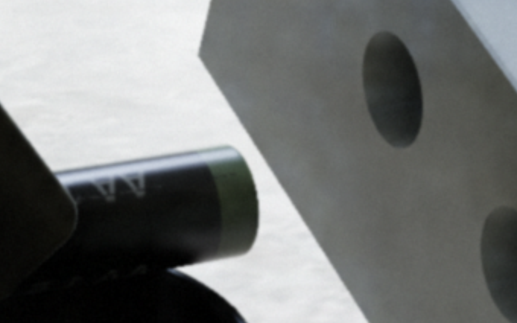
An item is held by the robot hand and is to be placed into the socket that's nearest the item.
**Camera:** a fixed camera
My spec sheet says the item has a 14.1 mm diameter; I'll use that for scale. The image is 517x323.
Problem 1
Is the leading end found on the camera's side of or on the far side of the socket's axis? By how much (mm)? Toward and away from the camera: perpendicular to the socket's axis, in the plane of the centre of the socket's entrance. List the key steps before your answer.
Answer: Leading end at x=243, y=198, socket at x=392, y=89
Gap along the axis ≈ 24.8 mm
Pushed straight in, it lands at x=414, y=161
Its miss has a component of 7.5 px towards the camera
Scale that way ≈ 3.73 px/mm
Offset = 7.5 / 3.73 = 2.0 mm
Answer: 2.0 mm to the camera's side
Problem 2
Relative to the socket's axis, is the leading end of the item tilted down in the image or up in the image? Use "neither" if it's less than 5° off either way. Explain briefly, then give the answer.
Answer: Leading end at x=243, y=198
20 mm back along its center line: x=96, y=222
If it were straight, that would be at x=98, y=228
The difference has a component of 6.5 px up in the image
At about 8.25 px/mm, that's 6.5 / 8.25 = 0.8 mm
Its tail end leans asin(0.8 / 20) = 2° that way, so its leading end points down in the image
Answer: neither
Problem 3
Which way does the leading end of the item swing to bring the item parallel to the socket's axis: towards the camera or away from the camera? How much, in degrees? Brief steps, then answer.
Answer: If it were straight, the item would be seen about 65° from end-on
It's seen about 65° from end-on
Its tail end leans 65 - 65 = 0°
Answer: 0°
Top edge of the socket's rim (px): x=380, y=31
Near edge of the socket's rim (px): x=420, y=83
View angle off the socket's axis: 61°
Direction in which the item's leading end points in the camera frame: [0.88, -0.17, 0.45]
